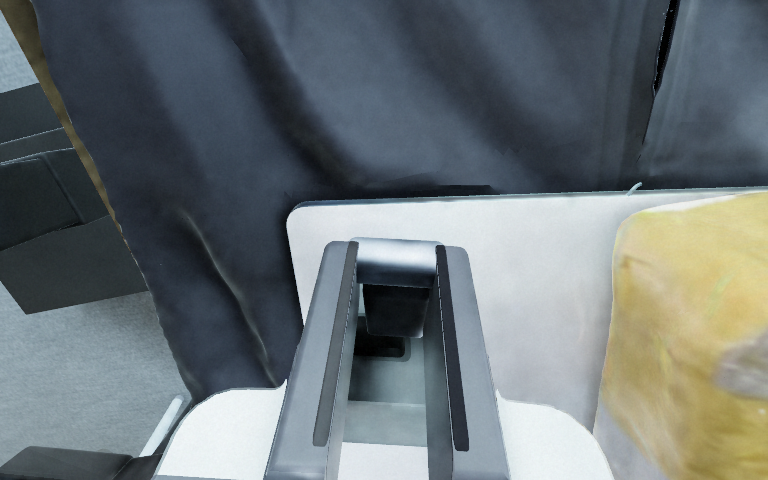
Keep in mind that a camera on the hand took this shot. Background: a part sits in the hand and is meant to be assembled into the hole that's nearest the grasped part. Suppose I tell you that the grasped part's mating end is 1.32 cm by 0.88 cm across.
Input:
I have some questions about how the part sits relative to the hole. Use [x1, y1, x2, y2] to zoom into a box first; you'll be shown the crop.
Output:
[310, 200, 480, 370]
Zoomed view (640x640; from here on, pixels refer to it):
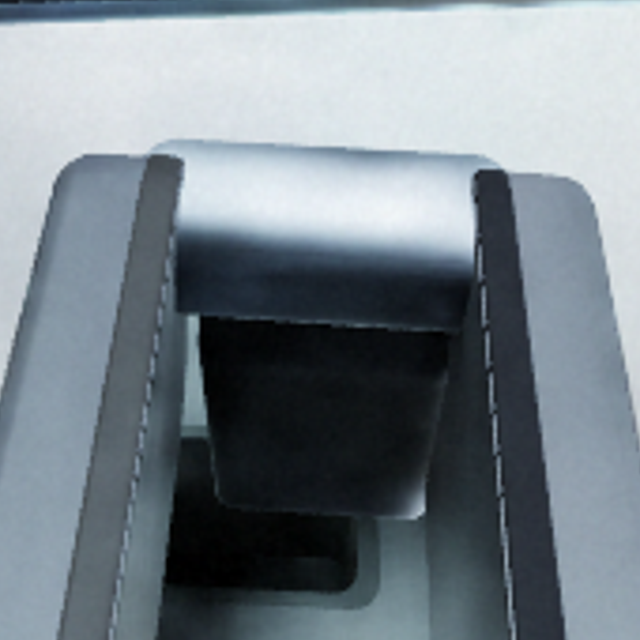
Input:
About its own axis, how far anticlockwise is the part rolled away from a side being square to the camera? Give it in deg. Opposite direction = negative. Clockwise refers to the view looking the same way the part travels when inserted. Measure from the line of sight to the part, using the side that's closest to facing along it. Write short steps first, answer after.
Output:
Across its leading end, its midline runs from x=218, y=455 to x=426, y=467
Square to the camera, that would run from x=218, y=456 to x=426, y=465
So it's rolled about 1° clockwise
Answer: -1
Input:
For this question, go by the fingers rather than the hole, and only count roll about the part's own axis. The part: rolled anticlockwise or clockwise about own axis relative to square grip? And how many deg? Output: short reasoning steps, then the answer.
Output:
Across its leading end, its midline runs from x=218, y=455 to x=426, y=467
Square in the fingers, that would run from x=218, y=457 to x=426, y=465
So it's rolled about 1° clockwise
Answer: 1° clockwise
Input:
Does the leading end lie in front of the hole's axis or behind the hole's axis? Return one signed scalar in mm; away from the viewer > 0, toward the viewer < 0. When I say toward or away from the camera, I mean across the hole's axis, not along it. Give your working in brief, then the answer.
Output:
Leading end at x=321, y=461, hole at x=238, y=510
Gap along the axis ≈ 0.2 mm
Pushed straight in, it lands at x=321, y=462
Its miss has a component of 46.6 px away from the viewer
Scale that way ≈ 14.25 px/mm
Offset = 46.6 / 14.25 = 3.3 mm
Answer: 3.3
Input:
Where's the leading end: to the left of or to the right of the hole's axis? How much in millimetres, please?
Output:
5.2 mm right
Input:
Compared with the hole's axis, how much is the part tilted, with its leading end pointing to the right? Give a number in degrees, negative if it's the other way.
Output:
0
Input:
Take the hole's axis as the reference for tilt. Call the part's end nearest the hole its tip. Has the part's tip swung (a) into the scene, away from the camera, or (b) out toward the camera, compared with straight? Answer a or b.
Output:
a
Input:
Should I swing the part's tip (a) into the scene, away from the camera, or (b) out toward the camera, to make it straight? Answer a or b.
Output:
b
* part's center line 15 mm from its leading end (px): x=326, y=316
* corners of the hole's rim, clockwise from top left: x=131, y=435, x=358, y=444, x=356, y=594, x=107, y=583
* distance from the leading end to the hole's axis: 6.2 mm
